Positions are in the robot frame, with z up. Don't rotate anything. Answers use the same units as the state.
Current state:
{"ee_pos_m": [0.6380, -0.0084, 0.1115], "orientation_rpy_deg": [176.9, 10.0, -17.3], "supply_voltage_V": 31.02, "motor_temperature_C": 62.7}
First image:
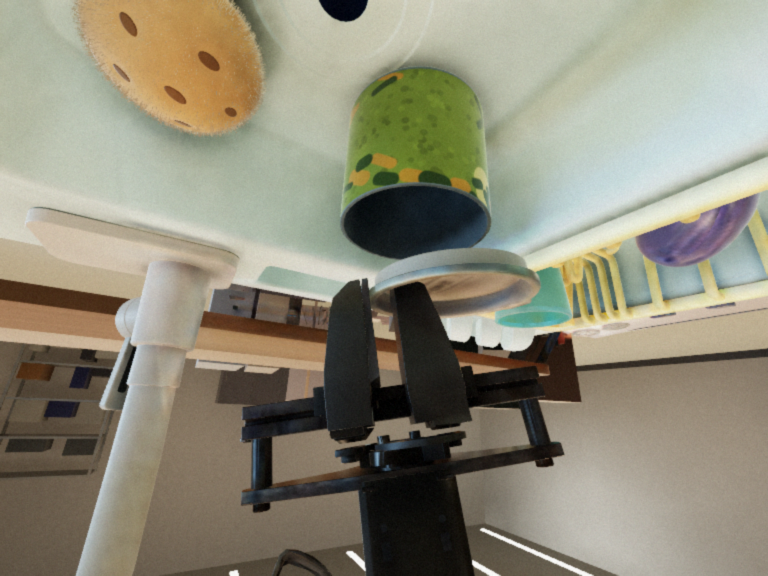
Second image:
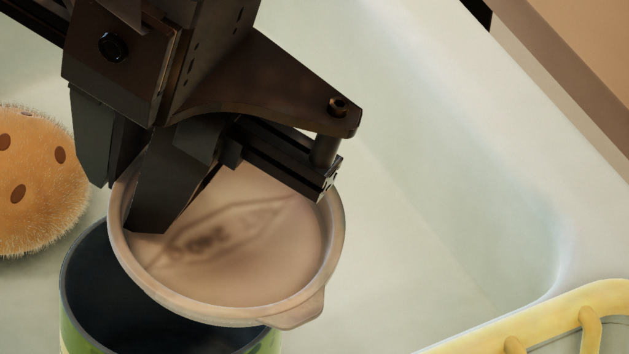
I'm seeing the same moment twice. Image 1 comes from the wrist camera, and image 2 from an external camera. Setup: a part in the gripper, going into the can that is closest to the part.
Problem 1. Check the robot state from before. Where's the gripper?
[0.6380, -0.0084, 0.1115]
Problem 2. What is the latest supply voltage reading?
31.02 V
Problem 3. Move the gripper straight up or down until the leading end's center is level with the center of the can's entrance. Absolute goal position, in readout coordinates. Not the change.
[0.6380, -0.0084, 0.0888]
